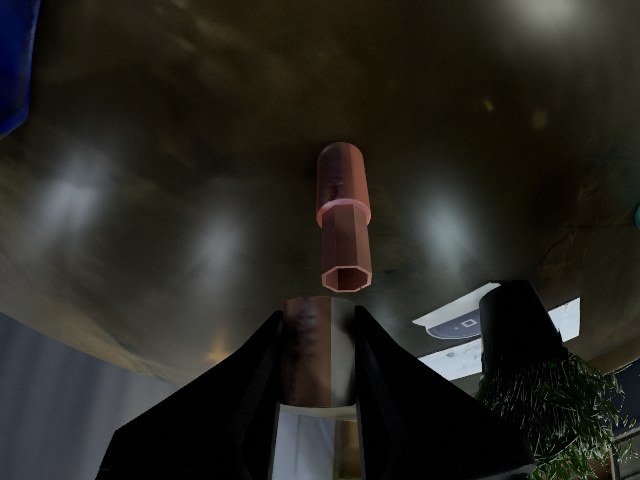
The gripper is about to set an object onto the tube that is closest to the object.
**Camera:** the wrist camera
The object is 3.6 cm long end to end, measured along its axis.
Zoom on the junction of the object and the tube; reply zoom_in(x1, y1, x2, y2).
zoom_in(250, 240, 460, 450)
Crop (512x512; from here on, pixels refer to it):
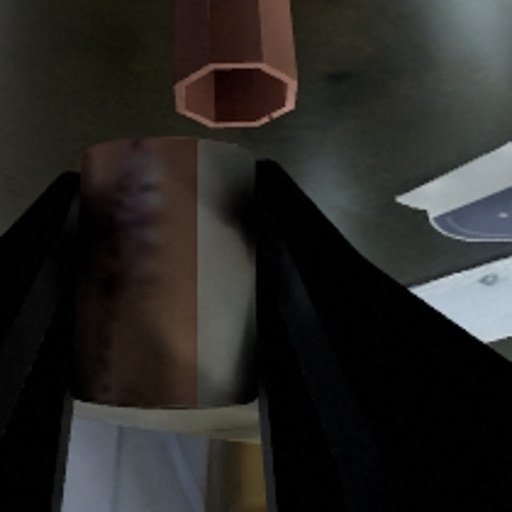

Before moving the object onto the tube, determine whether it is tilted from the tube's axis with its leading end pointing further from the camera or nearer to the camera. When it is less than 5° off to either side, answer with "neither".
Nearer

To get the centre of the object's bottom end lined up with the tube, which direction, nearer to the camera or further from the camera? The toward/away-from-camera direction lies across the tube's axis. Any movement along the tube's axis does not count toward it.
Further

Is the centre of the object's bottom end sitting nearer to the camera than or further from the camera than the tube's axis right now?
Nearer

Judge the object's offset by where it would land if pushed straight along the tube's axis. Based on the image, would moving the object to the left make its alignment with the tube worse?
Yes

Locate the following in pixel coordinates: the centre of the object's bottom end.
(168, 157)

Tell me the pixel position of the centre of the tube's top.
(236, 97)

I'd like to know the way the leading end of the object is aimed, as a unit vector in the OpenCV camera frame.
[0.01, -0.91, 0.41]

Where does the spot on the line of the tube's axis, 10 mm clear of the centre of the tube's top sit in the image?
(238, 152)

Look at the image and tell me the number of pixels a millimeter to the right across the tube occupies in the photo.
6.2

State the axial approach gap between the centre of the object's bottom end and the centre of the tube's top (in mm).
12.8 mm

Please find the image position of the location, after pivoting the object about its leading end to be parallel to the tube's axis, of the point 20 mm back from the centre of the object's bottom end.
(166, 286)

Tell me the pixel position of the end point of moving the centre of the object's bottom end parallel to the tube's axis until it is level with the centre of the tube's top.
(169, 84)
